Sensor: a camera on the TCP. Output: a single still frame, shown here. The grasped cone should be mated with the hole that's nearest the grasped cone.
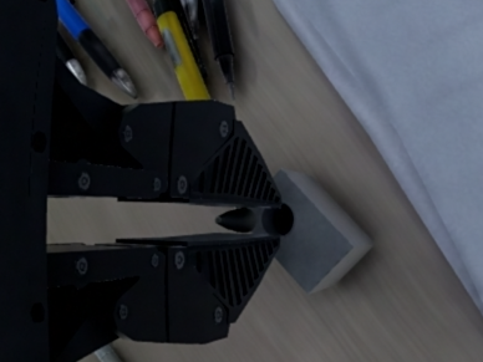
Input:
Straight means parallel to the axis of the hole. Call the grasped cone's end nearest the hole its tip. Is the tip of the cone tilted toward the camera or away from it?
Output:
toward
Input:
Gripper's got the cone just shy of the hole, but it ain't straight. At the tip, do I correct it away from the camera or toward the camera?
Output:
Away
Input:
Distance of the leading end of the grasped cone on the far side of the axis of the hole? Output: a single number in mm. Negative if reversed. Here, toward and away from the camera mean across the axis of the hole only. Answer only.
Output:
6
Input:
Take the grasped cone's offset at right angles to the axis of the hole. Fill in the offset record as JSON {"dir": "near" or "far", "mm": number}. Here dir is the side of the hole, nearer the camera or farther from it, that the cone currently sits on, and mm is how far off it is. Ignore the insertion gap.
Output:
{"dir": "far", "mm": 6}
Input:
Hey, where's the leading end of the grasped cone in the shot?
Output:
(245, 220)
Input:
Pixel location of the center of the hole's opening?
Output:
(277, 219)
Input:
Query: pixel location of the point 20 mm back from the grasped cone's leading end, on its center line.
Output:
(217, 220)
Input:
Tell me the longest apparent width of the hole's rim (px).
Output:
36 px
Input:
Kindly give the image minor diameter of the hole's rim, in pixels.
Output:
32 px
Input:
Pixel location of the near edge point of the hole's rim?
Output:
(293, 219)
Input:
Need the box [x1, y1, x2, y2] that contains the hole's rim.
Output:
[261, 201, 293, 237]
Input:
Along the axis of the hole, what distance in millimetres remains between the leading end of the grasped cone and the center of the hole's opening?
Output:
16 mm
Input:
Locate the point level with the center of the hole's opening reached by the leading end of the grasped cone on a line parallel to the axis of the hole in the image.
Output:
(262, 220)
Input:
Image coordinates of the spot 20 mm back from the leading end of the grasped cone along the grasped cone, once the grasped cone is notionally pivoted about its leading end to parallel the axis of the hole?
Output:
(220, 220)
